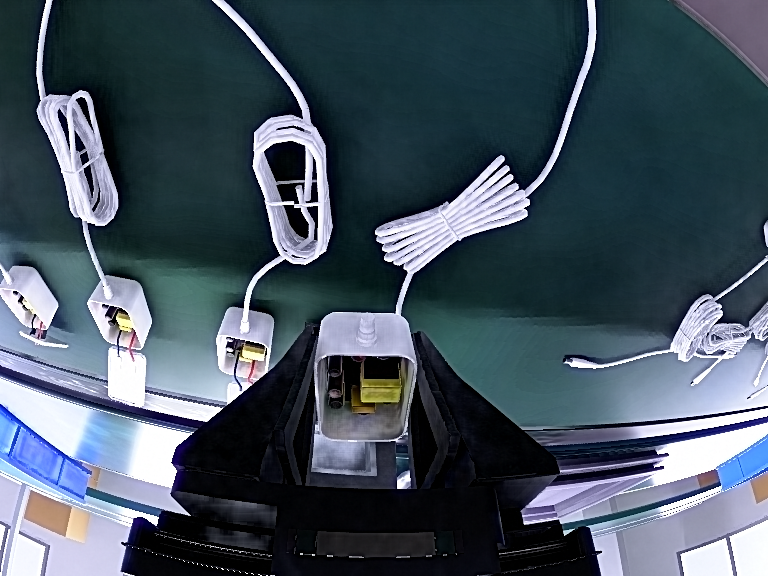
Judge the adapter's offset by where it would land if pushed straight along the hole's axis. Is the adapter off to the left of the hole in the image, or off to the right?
It's off to the right.
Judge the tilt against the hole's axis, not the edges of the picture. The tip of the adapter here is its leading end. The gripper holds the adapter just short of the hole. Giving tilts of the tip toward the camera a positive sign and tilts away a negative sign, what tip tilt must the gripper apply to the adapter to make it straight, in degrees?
-11°
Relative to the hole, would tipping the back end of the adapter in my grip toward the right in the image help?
Yes
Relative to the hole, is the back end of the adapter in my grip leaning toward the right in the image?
No
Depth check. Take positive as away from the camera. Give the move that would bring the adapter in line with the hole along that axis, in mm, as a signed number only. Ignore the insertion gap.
+3.8
